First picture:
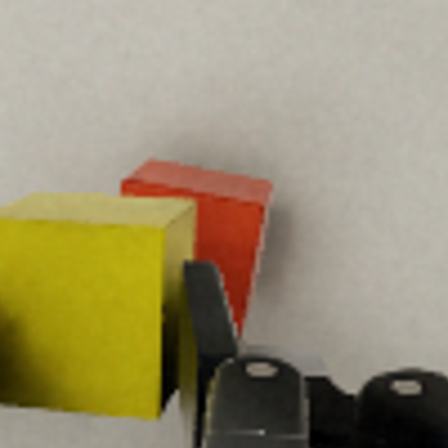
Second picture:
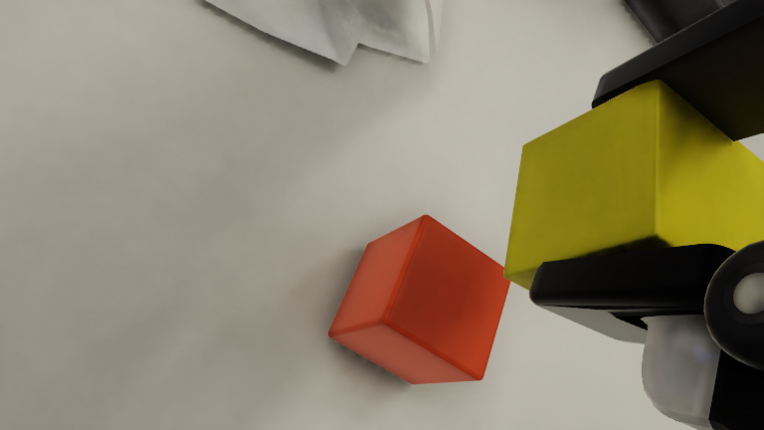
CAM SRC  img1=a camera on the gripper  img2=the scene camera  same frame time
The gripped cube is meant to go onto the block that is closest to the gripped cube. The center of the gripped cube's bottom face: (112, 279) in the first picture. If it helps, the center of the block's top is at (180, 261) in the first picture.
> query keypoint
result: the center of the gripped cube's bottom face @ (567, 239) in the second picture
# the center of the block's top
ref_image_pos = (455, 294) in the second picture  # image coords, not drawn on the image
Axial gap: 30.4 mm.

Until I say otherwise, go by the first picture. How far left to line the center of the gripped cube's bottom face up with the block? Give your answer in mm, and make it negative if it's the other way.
-7
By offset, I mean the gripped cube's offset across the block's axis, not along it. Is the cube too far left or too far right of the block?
left
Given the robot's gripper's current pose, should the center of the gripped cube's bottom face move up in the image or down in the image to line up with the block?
down
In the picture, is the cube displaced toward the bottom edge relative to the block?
No
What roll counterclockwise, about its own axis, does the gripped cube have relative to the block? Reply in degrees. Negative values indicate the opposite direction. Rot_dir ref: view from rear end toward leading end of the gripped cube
7.9
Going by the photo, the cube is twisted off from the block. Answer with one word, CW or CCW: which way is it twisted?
CCW
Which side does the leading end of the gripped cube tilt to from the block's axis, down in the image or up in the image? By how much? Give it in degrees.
2.0 degrees down
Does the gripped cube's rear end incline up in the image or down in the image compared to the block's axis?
up
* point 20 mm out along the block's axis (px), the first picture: (163, 285)
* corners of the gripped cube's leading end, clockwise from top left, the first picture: (34, 190), (196, 199), (190, 367), (33, 353)
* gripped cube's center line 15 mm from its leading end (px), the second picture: (634, 219)
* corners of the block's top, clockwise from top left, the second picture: (426, 210), (515, 272), (485, 382), (383, 321)
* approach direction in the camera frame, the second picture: [-0.50, 0.29, 0.82]
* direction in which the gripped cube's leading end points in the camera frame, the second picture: [-0.53, 0.28, 0.80]
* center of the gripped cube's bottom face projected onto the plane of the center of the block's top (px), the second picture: (471, 271)
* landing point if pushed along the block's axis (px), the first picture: (145, 243)
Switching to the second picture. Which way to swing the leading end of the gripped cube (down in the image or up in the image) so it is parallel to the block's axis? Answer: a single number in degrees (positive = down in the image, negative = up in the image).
1.0
